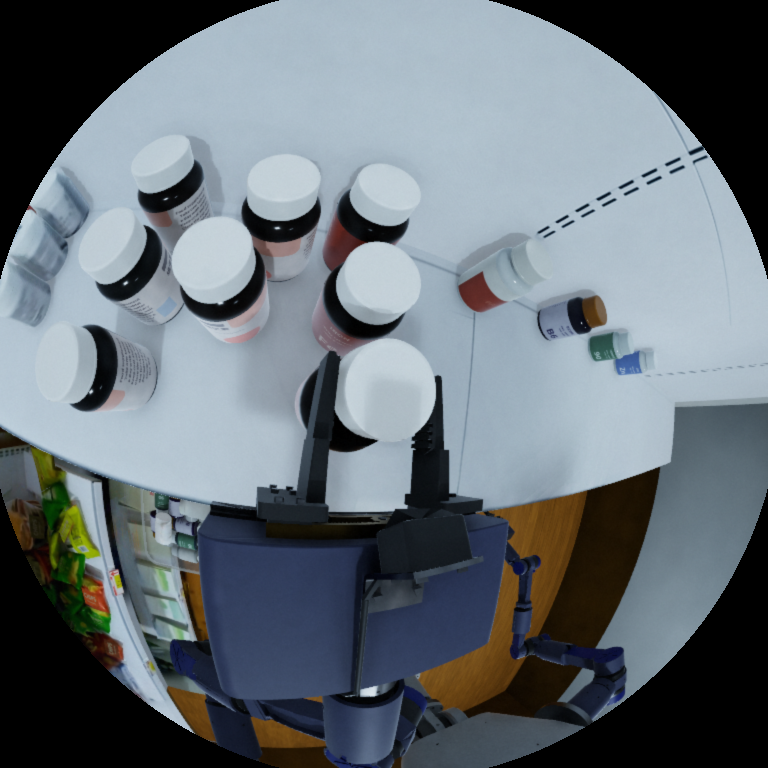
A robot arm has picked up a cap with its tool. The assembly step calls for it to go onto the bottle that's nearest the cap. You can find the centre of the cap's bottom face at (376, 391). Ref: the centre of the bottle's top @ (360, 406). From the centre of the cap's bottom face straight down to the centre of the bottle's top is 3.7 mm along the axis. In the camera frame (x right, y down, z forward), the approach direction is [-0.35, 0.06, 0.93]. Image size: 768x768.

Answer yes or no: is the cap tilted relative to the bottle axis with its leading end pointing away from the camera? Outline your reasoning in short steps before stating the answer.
If it were straight, the cap would be seen about 19° from end-on
It's seen about 24° from end-on
Its rear end leans 24 - 19 = 5° away from the camera, so its leading end points toward the camera
=> No
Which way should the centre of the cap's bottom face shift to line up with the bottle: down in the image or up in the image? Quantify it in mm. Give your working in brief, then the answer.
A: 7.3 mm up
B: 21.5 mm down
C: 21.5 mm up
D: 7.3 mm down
Leading end at (376, 391), bottle at (360, 406)
Gap along the axis ≈ 3.7 mm
Pushed straight on, it lands at (374, 391)
Its miss has a component of 14.3 px up in the image
Scale that way ≈ 1.95 px/mm
Offset = 14.3 / 1.95 = 7.3 mm
=> D
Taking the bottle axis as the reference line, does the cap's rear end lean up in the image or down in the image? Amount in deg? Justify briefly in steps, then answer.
Leading end at (376, 391)
10 mm back along its center line: (385, 390)
If it were straight, that would be at (383, 390)
The difference has a component of 0.1 px down in the image
At about 2.12 px/mm, that's 0.1 / 2.12 = 0.0 mm
Its rear end leans asin(0.0 / 10) = 0° that way
=> 0°
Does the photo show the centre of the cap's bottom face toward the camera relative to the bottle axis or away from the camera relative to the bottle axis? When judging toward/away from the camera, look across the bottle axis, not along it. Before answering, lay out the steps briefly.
Leading end at (376, 391), bottle at (360, 406)
Gap along the axis ≈ 3.7 mm
Pushed straight on, it lands at (374, 391)
Its miss has a component of 14.7 px away from the camera
Scale that way ≈ 1.86 px/mm
Offset = 14.7 / 1.86 = 7.9 mm
=> Away
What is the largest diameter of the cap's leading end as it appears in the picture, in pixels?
94 px
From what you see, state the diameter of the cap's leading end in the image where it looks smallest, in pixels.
85 px
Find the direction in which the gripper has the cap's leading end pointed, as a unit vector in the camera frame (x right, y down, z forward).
[-0.44, 0.06, 0.90]
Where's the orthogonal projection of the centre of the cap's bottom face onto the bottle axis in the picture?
(362, 406)
